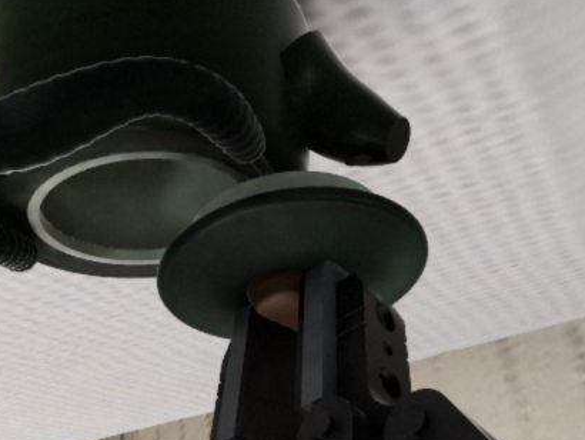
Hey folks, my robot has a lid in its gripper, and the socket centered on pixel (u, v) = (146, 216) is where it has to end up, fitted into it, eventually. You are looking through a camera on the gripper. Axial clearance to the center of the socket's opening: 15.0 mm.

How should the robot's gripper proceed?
Swing the lid's rear end 8° to the far side, pivoting on its leading end. Shift the lid 34 mm left and 12 mm to the far side. Then guide it straight in.

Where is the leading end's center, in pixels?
(285, 233)

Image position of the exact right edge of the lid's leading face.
(383, 223)

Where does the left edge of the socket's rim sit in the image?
(41, 227)

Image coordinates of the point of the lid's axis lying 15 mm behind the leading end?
(294, 287)

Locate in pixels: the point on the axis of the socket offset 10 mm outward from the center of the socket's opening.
(148, 251)

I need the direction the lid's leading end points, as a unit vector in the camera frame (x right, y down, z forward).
[-0.10, -0.82, 0.56]

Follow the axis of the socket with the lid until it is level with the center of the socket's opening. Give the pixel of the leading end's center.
(277, 179)
